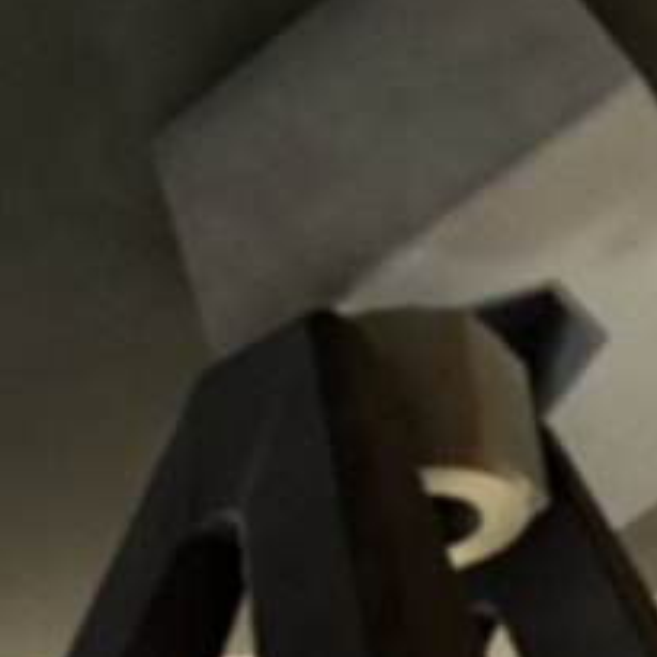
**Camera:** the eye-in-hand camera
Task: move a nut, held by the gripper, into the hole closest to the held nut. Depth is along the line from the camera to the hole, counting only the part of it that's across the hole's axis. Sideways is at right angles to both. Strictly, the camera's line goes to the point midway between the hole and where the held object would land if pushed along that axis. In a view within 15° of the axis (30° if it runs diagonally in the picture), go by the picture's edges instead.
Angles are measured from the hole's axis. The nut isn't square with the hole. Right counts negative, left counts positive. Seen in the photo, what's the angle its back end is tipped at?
13.9°
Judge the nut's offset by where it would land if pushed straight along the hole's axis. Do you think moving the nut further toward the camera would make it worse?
Yes
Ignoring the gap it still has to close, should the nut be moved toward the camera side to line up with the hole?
No
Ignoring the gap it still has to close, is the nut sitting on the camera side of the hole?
Yes
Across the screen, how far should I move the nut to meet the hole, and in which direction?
6.8 mm to the right
